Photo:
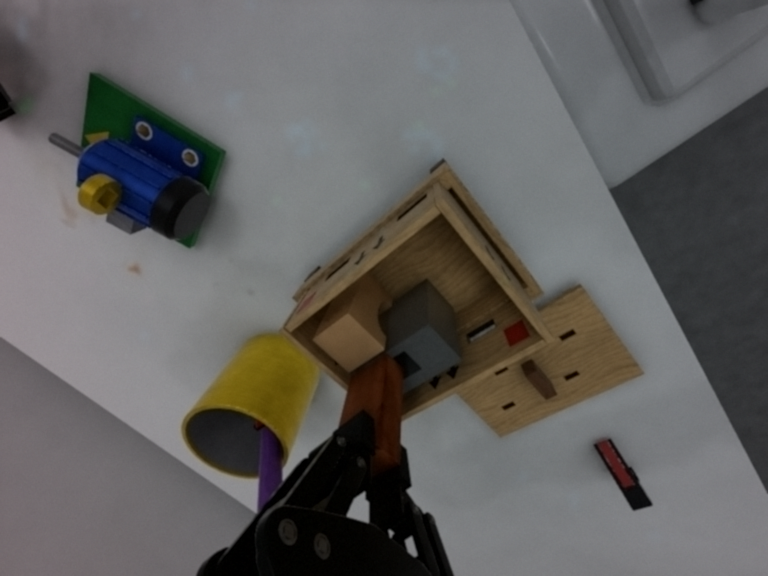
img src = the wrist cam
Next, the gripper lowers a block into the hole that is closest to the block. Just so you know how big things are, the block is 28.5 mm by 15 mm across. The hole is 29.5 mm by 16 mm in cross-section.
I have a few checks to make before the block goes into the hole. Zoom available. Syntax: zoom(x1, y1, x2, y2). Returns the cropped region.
zoom(310, 300, 470, 460)
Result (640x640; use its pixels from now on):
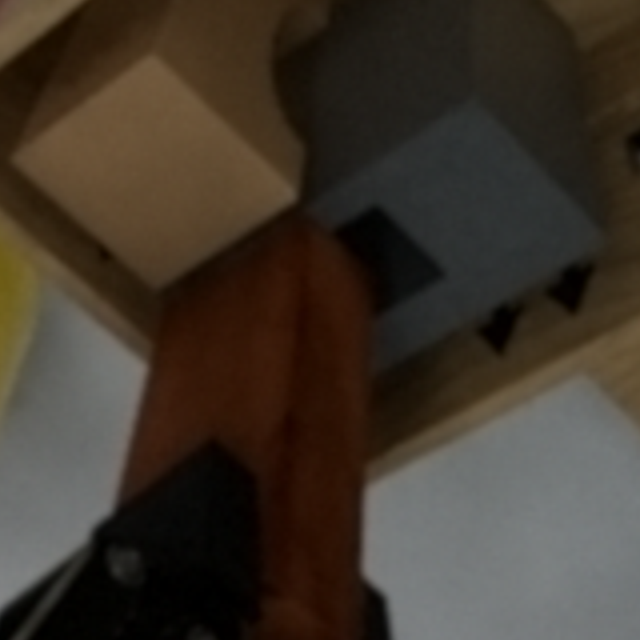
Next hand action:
Move the block 9 mm right and 1 mm towards the camera. Then guide it straight in.
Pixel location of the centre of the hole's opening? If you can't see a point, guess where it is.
(334, 287)
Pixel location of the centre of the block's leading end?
(267, 290)
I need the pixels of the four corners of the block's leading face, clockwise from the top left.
(160, 303), (308, 208), (376, 276), (228, 366)
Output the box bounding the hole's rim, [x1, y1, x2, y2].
[222, 202, 449, 366]
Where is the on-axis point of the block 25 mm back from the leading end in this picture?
(247, 423)
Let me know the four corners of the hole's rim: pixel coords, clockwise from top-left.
(222, 300), (376, 202), (449, 275), (294, 366)
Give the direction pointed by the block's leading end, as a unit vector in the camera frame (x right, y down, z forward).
[0.08, -0.45, 0.89]
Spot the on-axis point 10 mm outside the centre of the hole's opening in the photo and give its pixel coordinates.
(328, 337)
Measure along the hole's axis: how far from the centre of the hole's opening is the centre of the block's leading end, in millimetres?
1 mm
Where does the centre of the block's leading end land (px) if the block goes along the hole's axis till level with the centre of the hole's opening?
(267, 285)
